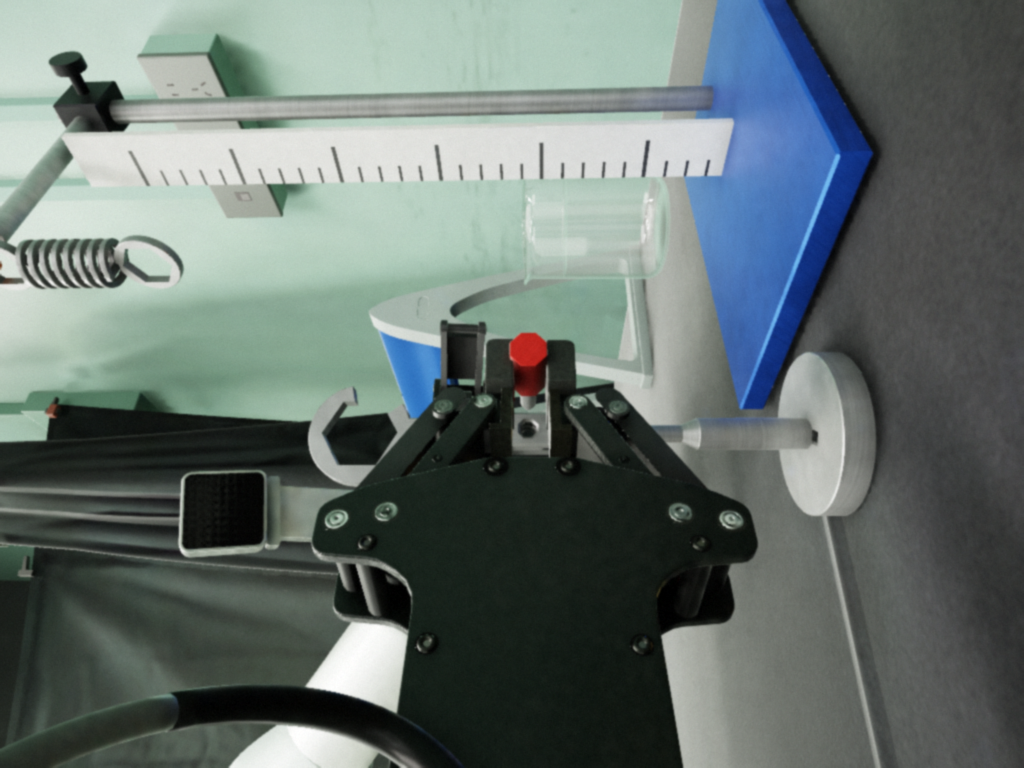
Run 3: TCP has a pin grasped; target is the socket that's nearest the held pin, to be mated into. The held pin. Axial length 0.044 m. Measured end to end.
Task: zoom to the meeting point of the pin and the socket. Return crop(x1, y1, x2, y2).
crop(490, 350, 590, 450)
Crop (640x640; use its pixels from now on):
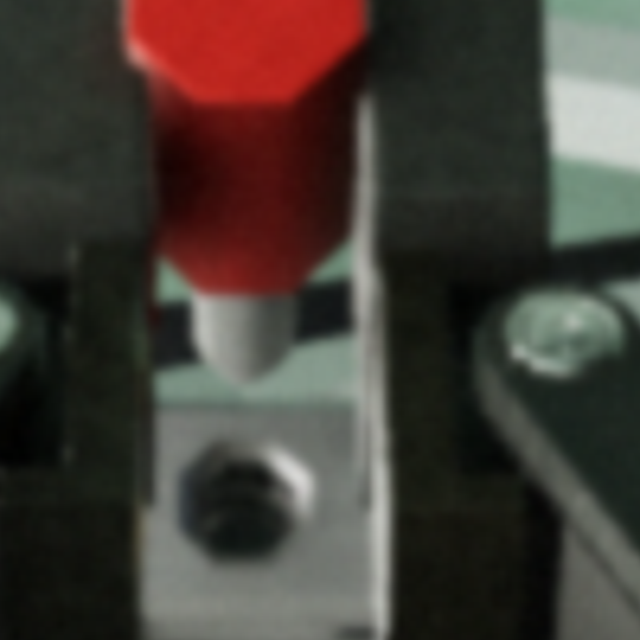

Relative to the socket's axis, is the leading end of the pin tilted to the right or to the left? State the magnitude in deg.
right, 1°

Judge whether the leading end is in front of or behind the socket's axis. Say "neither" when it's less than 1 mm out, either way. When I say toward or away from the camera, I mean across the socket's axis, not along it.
behind

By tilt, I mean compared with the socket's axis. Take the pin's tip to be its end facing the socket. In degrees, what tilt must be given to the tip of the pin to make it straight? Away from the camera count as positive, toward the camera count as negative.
+2°

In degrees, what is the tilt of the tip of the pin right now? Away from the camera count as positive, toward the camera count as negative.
-2°
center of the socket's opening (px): (243, 502)
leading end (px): (245, 363)
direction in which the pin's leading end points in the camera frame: [0.02, 0.39, 0.92]
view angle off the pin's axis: 21°
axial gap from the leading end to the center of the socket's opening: 8.6 mm
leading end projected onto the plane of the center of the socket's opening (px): (243, 413)
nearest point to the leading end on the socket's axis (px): (245, 455)
